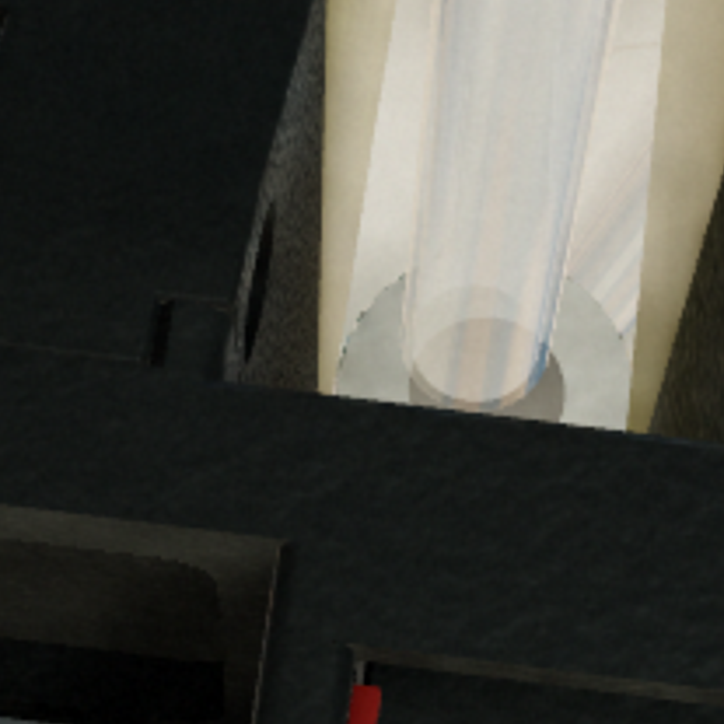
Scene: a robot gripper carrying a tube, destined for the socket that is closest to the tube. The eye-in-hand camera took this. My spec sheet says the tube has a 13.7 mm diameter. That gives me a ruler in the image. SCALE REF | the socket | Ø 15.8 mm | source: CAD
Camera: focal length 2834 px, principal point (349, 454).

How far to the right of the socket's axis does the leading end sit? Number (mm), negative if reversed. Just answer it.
-2
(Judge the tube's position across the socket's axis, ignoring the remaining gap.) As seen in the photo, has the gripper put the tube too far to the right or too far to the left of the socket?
It has put it too far to the left.
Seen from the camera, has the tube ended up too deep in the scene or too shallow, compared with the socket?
Too shallow
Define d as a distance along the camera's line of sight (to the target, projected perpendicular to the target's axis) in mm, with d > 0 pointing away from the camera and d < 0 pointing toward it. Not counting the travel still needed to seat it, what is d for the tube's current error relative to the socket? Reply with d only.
-4
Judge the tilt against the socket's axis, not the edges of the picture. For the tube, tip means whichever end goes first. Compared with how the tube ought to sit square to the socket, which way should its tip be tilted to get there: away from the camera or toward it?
Away from the camera
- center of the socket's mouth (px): (486, 391)
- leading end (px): (475, 343)
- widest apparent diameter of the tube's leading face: 149 px
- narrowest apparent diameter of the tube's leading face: 135 px
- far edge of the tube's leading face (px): (488, 277)
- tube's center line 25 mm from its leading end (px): (493, 221)
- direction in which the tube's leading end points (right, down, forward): [-0.02, 0.37, 0.93]
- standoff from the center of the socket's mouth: 26 mm
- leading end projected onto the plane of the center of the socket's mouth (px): (459, 426)
